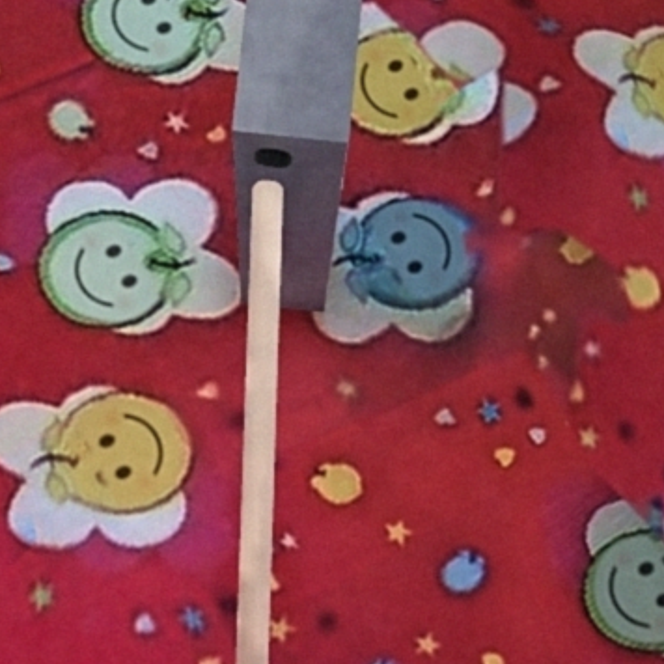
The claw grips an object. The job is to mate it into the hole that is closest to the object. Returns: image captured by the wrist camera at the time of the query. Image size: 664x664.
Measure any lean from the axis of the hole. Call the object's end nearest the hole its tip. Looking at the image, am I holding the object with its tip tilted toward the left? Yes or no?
Yes
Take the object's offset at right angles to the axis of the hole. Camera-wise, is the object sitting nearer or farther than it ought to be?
nearer
